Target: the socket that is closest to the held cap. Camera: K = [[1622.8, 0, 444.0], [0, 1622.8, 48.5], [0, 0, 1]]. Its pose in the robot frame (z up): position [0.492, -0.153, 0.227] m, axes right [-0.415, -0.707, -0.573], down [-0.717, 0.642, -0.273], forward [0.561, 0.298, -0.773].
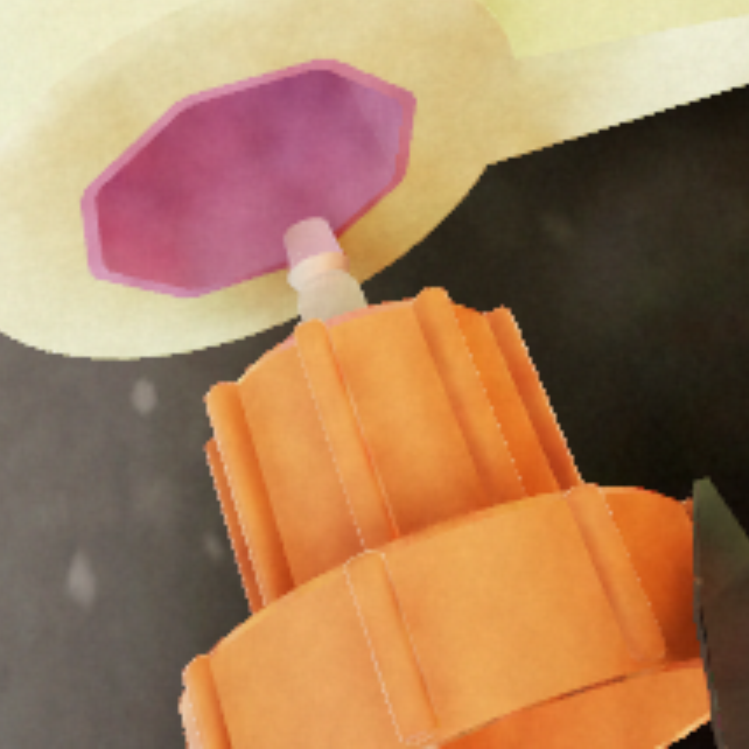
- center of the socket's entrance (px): (253, 185)
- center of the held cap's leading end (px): (305, 231)
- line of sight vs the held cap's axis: 61 deg
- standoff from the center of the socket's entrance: 5 mm
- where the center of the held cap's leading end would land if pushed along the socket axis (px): (292, 203)
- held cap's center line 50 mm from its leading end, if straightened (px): (467, 573)
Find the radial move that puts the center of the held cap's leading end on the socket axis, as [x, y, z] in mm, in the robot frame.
[0.0, -0.8, 8.6]
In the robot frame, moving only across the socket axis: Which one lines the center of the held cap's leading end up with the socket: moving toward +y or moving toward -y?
-y
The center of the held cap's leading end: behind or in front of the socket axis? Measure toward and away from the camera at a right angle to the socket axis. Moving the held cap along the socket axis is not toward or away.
behind
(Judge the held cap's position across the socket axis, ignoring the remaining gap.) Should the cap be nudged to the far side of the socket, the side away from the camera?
No
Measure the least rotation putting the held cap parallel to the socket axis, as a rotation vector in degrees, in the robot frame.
[0, -1, 5]
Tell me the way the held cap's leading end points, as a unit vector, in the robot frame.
[1.00, -0.09, -0.01]
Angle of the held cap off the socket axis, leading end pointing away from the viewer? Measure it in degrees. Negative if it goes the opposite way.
-2
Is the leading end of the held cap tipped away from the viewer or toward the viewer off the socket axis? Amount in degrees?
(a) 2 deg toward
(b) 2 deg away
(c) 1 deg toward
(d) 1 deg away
a
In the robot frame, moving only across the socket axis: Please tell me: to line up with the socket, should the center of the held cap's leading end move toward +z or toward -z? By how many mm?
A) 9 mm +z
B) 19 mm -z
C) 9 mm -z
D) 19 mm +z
A
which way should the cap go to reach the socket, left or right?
left
